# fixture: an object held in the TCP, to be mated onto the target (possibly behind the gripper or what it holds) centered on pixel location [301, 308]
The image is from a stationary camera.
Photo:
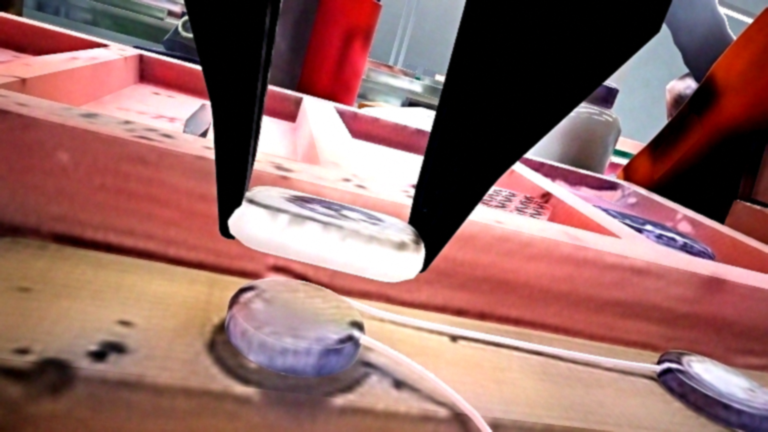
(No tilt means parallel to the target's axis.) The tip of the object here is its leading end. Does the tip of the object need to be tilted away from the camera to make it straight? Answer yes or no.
yes
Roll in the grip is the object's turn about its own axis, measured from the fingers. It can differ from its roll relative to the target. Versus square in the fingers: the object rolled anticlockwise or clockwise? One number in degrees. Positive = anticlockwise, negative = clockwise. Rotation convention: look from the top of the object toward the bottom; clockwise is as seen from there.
-8
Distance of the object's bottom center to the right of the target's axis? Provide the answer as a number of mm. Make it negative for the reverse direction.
2
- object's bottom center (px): (324, 250)
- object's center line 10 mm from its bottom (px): (334, 212)
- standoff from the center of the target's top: 17 mm
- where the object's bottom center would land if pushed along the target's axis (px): (308, 310)
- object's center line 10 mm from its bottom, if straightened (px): (334, 213)
